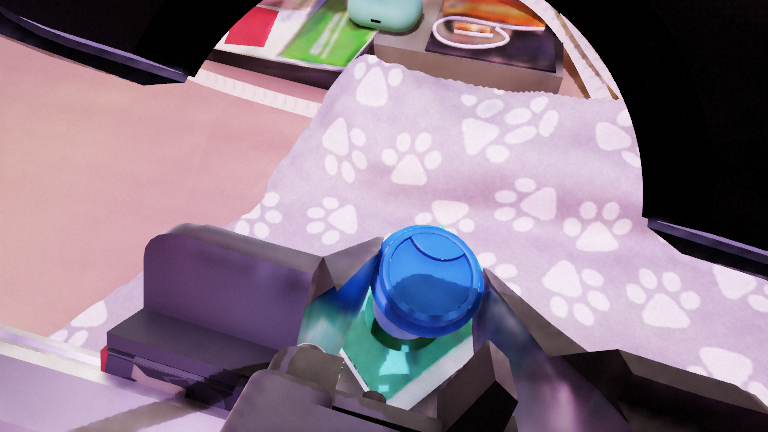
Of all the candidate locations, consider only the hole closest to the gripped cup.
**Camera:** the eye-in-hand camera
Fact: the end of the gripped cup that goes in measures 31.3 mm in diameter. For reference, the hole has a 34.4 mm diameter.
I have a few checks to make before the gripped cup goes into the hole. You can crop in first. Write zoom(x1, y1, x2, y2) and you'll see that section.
zoom(300, 190, 480, 370)
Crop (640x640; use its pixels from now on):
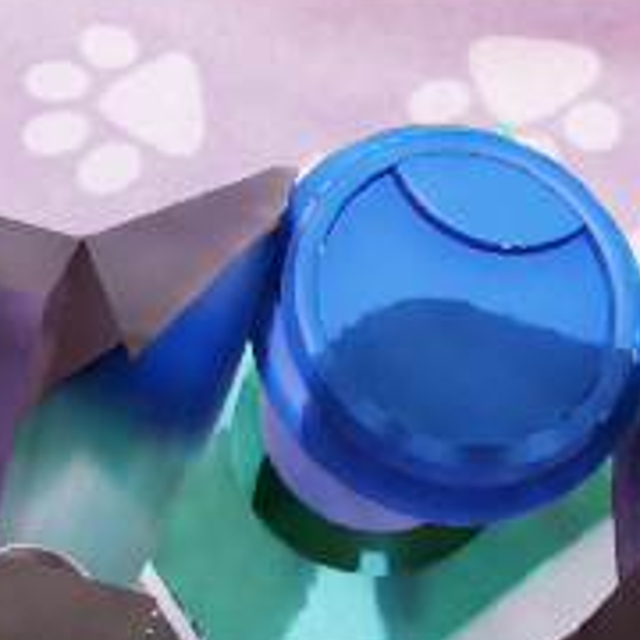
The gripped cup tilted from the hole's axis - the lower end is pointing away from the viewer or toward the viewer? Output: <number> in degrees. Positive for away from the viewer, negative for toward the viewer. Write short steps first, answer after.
Lower end at (372, 415)
30 mm back along its center line: (431, 339)
If it were straight, that would be at (365, 298)
The difference has a component of 40.2 px toward the viewer
At about 9.14 px/mm, that's 40.2 / 9.14 = 4.4 mm
Its back end leans asin(4.4 / 30) = 8° that way, so its lower end points away from the viewer
So: 8
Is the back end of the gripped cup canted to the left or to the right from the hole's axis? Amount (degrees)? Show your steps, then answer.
Lower end at (372, 415)
30 mm back along its center line: (431, 339)
If it were straight, that would be at (365, 298)
The difference has a component of 63.5 px to the right
At about 10.05 px/mm, that's 63.5 / 10.05 = 6.3 mm
Its back end leans asin(6.3 / 30) = 12° that way, so its lower end points to the left
So: 12° right
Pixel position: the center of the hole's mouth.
(374, 429)
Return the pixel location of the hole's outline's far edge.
(365, 299)
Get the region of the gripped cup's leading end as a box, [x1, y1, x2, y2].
[257, 304, 485, 534]
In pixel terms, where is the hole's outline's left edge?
(230, 437)
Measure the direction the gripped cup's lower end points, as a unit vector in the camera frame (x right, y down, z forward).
[-0.15, 0.44, 0.88]
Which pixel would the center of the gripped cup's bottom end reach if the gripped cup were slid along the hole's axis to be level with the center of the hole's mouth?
(373, 430)
